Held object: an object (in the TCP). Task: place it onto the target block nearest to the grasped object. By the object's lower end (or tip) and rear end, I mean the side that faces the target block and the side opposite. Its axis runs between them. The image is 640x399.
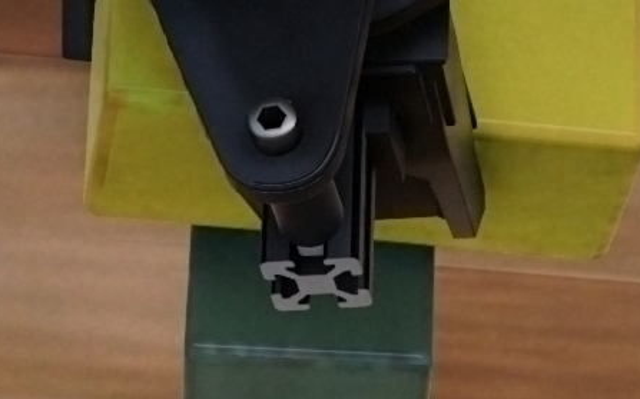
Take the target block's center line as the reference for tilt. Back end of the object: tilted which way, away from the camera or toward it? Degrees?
Toward the camera, 15°
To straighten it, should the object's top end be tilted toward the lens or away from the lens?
Away from the lens, 15 degrees.
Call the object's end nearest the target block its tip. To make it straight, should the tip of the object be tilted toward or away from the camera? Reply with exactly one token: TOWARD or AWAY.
TOWARD
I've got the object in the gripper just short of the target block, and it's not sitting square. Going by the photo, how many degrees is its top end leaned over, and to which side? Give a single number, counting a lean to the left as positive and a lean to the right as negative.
-5°
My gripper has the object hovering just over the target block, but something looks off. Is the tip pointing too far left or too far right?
Too far left.
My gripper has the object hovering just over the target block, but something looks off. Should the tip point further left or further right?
Further right.
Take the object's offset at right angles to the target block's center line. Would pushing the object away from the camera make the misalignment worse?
Yes
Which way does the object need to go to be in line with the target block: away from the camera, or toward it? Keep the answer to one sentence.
It needs to go toward the camera.
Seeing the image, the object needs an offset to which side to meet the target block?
The left
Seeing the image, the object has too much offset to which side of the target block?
The right
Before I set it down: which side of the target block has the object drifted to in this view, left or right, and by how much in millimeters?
Right, 3.0 millimeters
